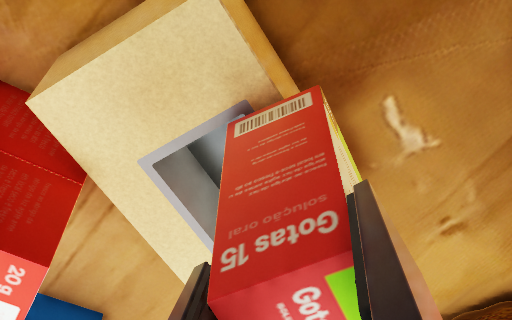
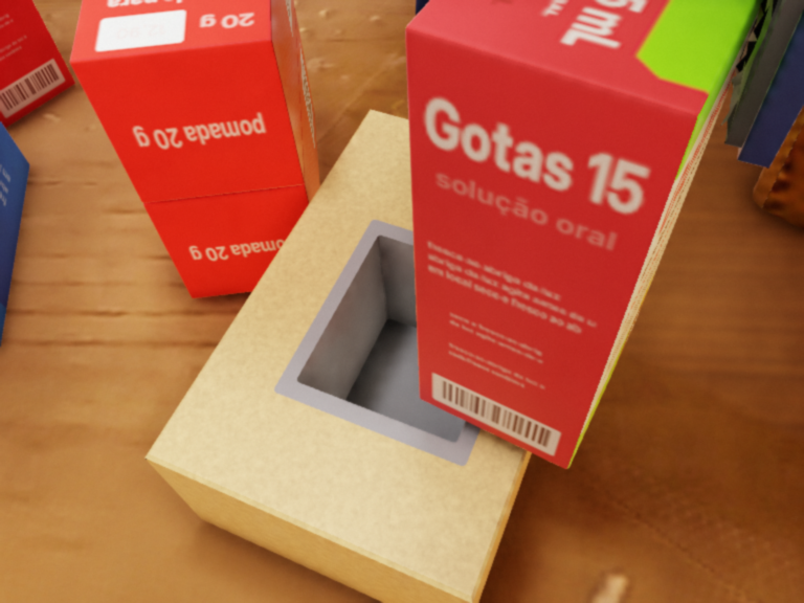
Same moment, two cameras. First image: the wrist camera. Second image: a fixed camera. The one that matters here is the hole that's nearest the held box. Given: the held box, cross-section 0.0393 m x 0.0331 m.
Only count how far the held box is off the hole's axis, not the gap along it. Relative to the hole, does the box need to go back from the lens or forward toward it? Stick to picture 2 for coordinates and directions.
Back from the lens, 6.9 mm.
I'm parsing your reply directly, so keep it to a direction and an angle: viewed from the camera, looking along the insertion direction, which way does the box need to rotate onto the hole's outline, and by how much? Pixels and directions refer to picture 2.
counterclockwise 5.9°
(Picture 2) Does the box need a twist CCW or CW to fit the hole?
It needs a 5.9° twist CCW.
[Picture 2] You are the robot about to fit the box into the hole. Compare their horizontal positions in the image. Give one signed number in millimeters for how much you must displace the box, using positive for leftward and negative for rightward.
+25.9 mm
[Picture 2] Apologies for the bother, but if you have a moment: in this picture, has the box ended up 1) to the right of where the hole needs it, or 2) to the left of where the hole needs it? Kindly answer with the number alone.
1
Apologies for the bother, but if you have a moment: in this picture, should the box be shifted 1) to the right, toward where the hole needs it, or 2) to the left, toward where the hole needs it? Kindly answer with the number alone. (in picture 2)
2
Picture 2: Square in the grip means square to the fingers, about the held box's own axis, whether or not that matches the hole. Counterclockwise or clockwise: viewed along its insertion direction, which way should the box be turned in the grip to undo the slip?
It should be turned counterclockwise in the grip.
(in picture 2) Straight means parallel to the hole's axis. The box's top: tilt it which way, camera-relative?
Toward the camera.
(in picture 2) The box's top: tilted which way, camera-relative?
Away from the camera.
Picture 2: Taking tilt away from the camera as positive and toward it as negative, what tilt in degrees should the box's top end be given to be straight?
-2.6°
